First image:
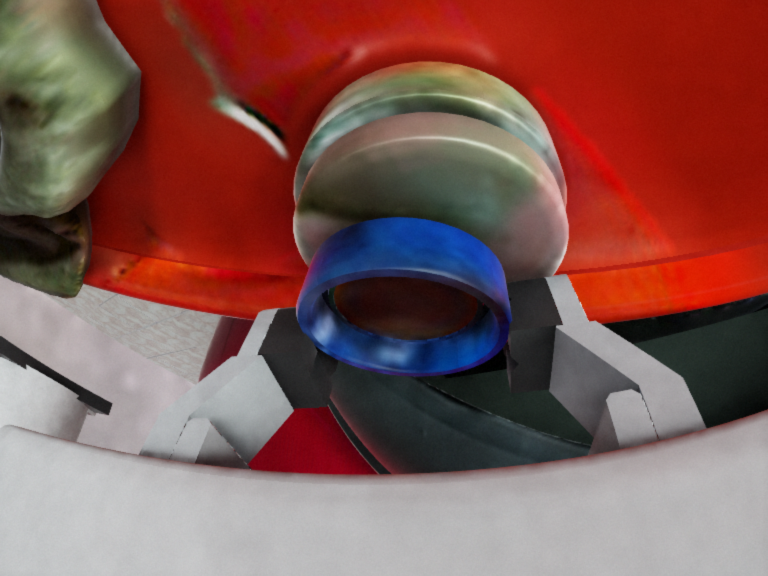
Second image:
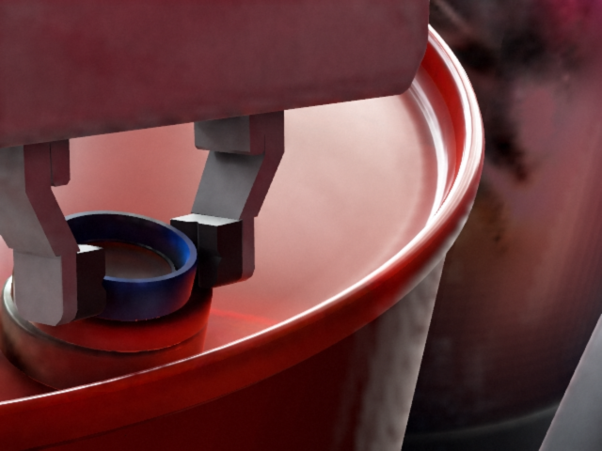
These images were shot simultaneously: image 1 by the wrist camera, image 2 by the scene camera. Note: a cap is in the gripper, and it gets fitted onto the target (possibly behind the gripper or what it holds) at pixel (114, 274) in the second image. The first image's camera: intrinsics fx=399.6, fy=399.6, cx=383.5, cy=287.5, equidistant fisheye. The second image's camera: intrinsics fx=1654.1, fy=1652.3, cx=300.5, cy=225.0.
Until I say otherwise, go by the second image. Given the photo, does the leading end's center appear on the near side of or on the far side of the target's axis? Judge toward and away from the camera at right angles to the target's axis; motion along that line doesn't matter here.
Near side
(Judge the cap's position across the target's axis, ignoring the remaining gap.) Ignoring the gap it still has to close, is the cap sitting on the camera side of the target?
Yes
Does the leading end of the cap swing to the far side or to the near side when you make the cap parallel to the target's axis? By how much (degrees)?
0 degrees
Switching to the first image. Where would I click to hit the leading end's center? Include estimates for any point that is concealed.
[407, 283]
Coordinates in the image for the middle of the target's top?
[429, 255]
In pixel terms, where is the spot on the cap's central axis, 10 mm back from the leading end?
[403, 325]
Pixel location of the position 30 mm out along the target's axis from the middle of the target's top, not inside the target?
[420, 407]
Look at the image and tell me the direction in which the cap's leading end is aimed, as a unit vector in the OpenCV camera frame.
[0.10, -0.81, 0.57]
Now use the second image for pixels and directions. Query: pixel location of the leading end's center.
[115, 285]
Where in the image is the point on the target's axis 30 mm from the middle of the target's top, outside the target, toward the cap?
[127, 174]
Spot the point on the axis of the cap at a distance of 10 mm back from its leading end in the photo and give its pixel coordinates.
[119, 251]
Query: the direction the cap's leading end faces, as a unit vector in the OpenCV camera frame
[-0.16, 0.89, 0.43]
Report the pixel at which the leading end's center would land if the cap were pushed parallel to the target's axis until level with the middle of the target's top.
[114, 290]
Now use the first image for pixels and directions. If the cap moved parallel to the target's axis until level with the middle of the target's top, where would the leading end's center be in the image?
[407, 277]
